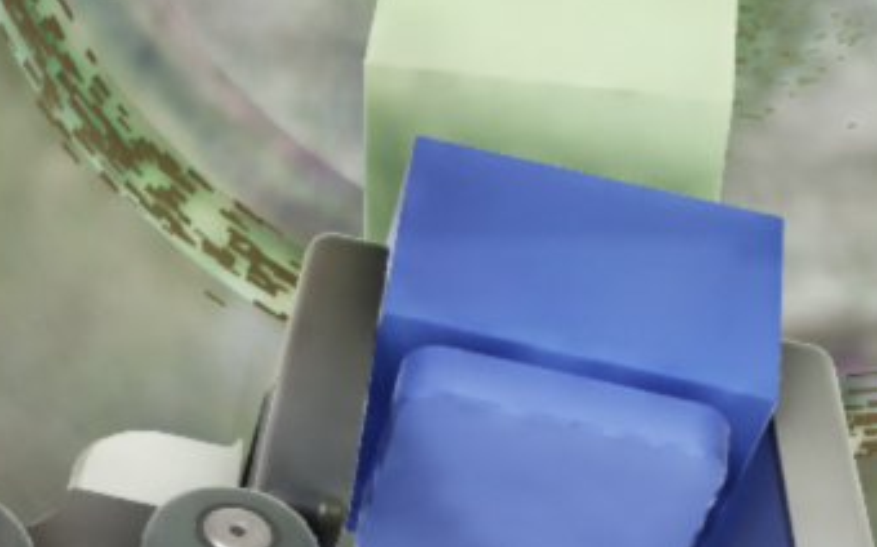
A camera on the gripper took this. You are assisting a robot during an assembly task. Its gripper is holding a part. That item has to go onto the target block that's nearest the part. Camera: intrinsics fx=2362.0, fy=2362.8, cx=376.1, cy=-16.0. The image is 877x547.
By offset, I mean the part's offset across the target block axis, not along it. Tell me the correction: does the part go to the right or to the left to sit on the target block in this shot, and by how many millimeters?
To the left, 2.7 millimeters

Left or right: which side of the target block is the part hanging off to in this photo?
right

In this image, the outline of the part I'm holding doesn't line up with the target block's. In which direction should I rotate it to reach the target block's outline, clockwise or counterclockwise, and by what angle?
Counterclockwise, 9.4°.

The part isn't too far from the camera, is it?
Yes, it is.

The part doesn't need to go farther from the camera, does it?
No, it doesn't.

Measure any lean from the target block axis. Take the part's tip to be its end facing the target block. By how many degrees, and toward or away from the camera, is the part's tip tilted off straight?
4.1 degrees, toward the camera.

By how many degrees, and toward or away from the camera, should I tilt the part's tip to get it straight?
4.1 degrees, away from the camera.

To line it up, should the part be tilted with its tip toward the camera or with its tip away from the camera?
Tilt it 4.1° with its tip away from the camera.
